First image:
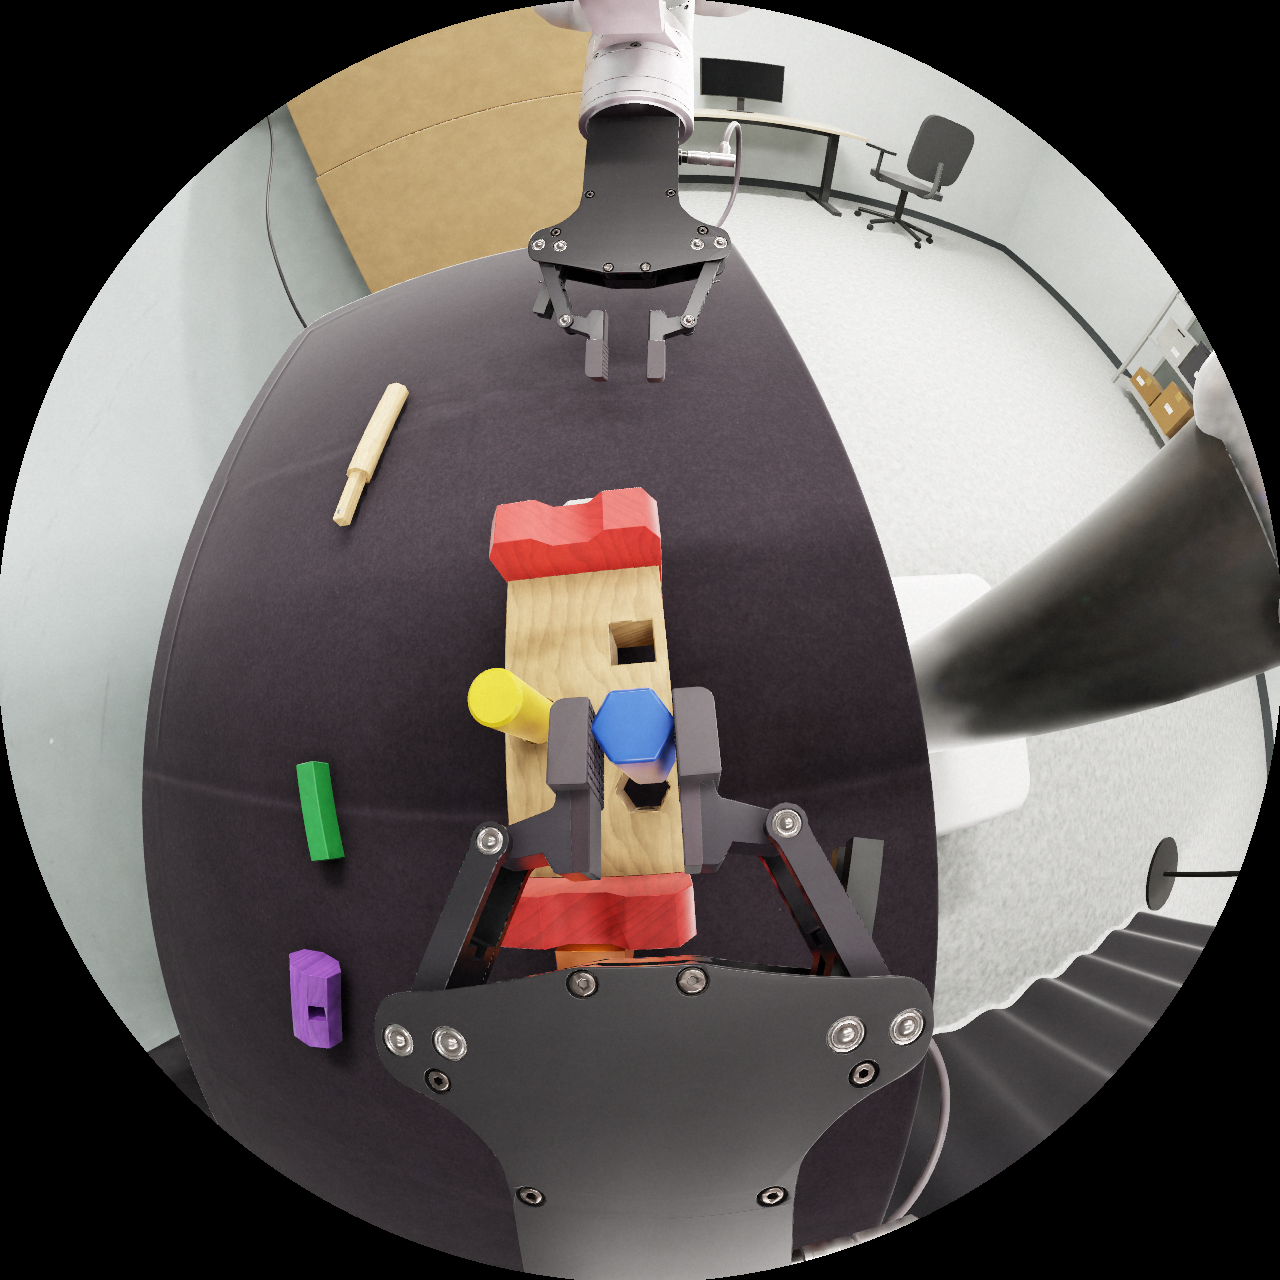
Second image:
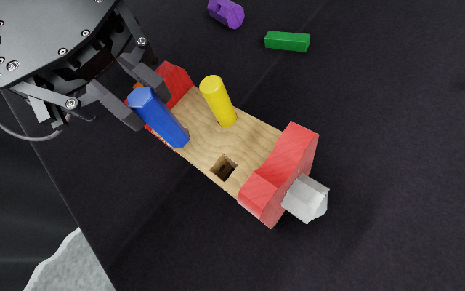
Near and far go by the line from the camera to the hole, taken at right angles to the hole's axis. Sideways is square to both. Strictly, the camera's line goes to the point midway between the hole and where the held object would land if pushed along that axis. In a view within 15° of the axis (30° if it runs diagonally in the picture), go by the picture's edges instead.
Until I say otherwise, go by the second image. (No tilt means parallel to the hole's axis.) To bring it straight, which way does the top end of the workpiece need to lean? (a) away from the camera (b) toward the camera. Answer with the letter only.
a

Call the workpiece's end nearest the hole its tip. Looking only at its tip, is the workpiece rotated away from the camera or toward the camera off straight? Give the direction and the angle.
Away from the camera, 4°

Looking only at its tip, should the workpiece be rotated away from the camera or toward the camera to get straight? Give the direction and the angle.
Toward the camera, 4°

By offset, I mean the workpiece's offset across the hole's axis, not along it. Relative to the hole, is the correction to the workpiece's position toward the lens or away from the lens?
Away from the lens

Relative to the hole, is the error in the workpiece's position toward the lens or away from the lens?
Toward the lens

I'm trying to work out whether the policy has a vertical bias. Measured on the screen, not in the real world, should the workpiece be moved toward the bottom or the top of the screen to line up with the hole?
Top

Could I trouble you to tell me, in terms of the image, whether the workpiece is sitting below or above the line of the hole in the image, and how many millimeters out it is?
Below, 2.0 mm
